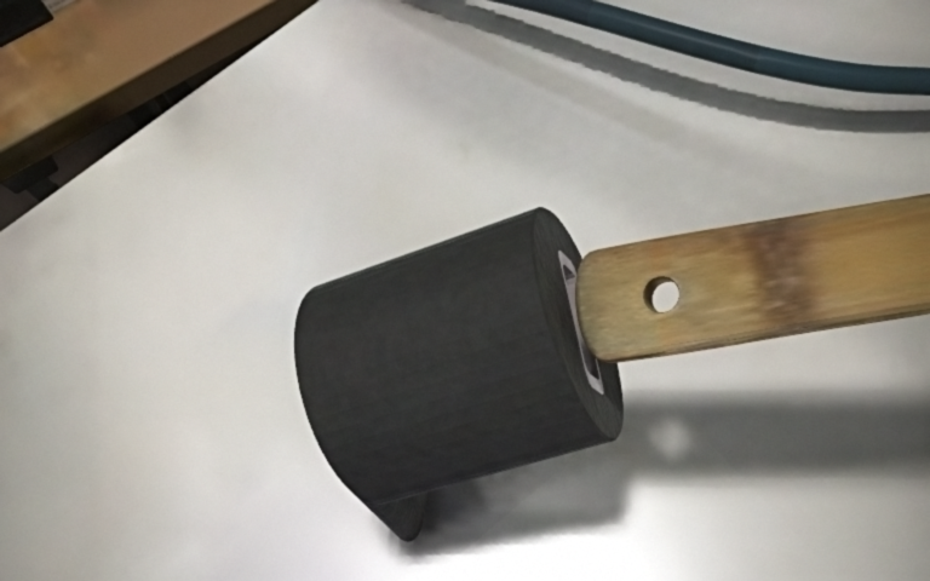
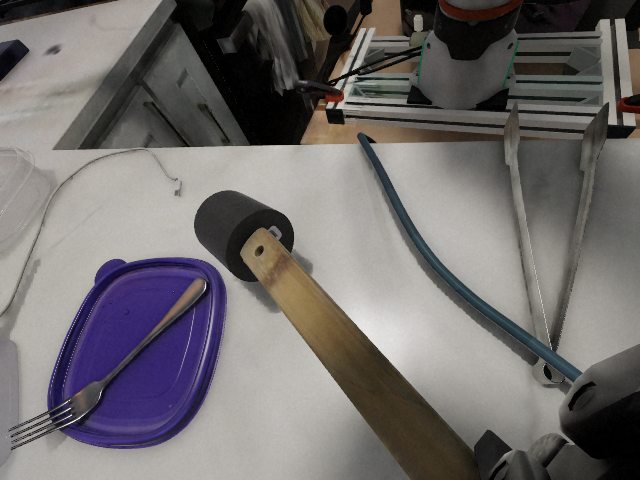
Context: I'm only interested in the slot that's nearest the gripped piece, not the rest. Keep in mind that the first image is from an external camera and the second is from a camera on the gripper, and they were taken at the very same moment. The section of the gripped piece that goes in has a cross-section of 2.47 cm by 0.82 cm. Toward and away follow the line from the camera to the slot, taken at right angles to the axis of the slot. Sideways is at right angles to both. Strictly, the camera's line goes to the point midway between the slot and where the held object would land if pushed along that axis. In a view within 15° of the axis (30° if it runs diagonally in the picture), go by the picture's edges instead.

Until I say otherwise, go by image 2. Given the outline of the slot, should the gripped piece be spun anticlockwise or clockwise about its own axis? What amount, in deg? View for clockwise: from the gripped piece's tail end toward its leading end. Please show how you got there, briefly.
Across its leading end, its midline runs from [244, 250] to [260, 230]
Matched to the slot, that would run from [242, 248] to [261, 231]
So it's rolled about 10° anticlockwise
Final answer: clockwise, 10°

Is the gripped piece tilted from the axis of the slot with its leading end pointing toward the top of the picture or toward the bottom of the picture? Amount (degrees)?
up, 9°

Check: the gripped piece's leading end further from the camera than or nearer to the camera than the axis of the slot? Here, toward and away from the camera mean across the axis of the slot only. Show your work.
Image 2: leading end at [252, 240], slot at [262, 246]
Image 1: leading end at [579, 311], slot at [581, 321]
Let g be the gap along the axis, d the offset away from image 2's camera, and s the offset downward in image 2
s ≈ 0.5 mm
In image 2 it looks -8.6 mm out along the axis: 0.62 g + 0.79 d = -8.6
In image 1 it looks 0.3 mm out along the axis: 0.98 g + 0.22 d - 0.05 s = 0.3
Solving: g = 3.4 mm, d = -13.5 mm
Final answer: nearer
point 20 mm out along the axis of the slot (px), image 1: [663, 295]
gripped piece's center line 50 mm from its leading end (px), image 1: [814, 273]
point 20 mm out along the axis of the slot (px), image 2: [278, 257]
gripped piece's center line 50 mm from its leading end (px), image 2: [285, 280]
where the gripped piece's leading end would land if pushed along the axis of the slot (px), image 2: [249, 238]
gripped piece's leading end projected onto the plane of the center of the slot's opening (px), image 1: [564, 315]

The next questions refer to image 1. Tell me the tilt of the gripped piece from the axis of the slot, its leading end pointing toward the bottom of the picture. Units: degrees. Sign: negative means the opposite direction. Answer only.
-8

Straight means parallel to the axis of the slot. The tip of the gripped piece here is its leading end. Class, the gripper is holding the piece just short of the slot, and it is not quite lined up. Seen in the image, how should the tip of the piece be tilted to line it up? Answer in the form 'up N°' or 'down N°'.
down 8°
